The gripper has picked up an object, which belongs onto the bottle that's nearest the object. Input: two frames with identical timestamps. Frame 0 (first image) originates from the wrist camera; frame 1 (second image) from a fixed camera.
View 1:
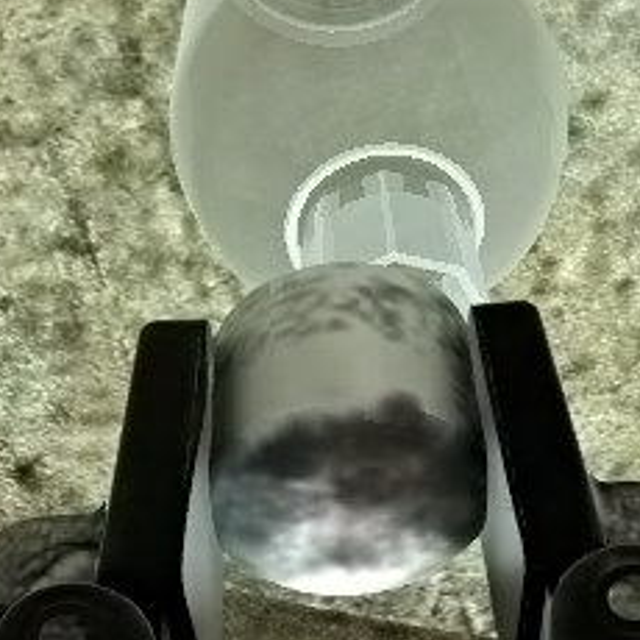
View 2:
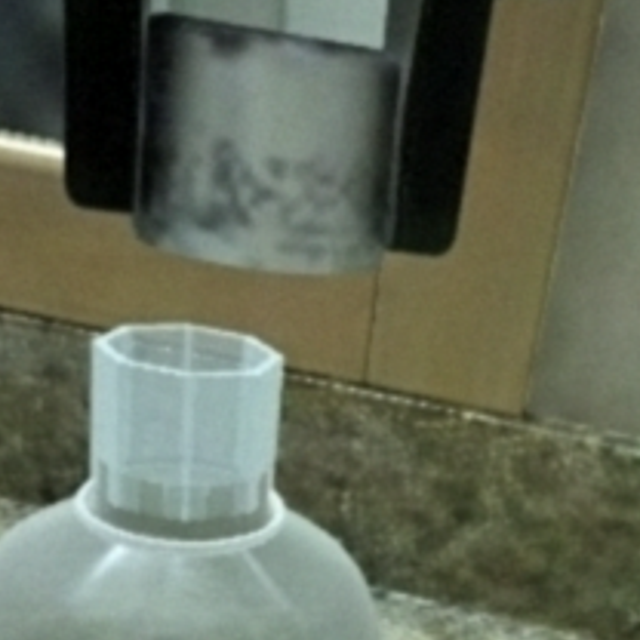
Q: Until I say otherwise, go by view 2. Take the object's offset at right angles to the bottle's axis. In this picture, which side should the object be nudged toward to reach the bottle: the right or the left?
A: It should be nudged toward the left.
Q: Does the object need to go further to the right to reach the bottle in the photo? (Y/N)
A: N
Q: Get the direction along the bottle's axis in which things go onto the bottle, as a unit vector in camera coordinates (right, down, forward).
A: [-0.16, 0.89, 0.43]
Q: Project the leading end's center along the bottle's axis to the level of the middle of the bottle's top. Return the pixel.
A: (249, 371)
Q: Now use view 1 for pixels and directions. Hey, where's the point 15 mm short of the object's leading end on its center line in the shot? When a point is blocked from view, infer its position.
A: (347, 464)
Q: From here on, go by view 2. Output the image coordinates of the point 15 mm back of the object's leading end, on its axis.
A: (270, 105)
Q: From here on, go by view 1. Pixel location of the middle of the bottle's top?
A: (398, 329)
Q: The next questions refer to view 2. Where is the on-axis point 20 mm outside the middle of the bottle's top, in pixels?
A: (199, 181)
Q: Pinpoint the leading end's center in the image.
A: (259, 245)
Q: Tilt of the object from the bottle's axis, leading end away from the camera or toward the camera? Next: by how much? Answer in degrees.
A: Toward, 1.3 degrees
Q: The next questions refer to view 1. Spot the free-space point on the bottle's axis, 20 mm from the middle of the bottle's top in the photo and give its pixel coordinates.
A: (411, 440)
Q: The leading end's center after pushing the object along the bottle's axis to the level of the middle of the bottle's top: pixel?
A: (337, 285)
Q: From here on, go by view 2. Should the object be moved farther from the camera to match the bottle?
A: Yes
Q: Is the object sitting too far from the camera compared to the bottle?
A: No
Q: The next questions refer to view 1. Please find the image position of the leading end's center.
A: (342, 366)
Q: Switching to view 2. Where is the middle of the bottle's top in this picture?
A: (190, 347)
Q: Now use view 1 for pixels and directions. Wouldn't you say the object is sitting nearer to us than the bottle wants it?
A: Yes
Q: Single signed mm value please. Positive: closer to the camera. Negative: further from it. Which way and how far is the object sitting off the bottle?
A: 8
